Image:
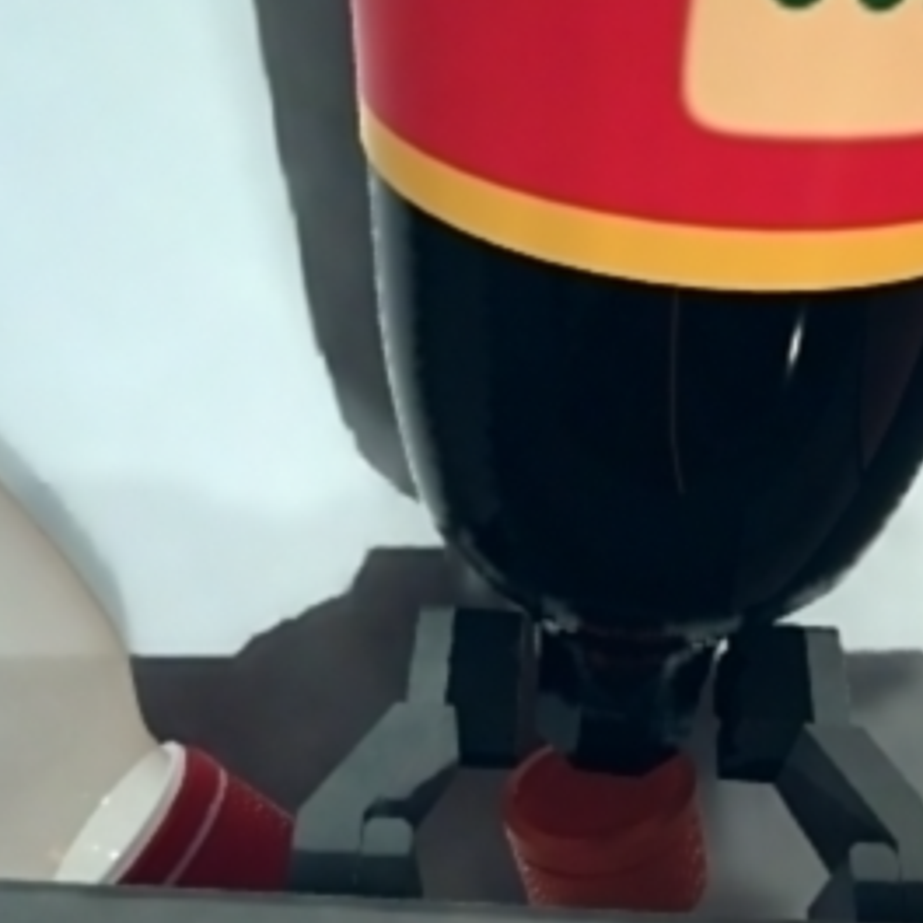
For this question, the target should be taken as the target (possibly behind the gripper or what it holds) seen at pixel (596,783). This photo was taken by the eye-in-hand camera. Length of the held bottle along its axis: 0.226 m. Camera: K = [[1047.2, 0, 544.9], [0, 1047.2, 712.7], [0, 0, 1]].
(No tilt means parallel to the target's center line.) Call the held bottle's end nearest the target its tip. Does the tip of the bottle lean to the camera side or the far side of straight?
It leans to the far side, by 16.4°.
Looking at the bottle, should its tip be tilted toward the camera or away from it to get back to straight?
toward
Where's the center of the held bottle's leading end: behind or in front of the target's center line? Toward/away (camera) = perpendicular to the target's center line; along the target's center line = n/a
Behind
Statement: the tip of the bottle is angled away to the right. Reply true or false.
false
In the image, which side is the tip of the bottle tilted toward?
Left
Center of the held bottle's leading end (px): (613, 716)
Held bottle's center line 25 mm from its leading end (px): (630, 594)
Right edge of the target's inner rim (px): (679, 766)
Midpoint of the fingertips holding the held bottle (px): (623, 631)
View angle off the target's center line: 53.6 degrees
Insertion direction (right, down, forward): [0.20, 0.82, 0.53]
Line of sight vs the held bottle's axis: 42.5 degrees
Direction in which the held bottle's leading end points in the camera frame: [-0.05, 0.67, 0.74]
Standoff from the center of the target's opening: 6.2 mm
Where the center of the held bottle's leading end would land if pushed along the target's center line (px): (620, 748)
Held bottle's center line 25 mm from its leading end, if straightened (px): (583, 572)
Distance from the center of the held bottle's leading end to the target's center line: 9.2 mm
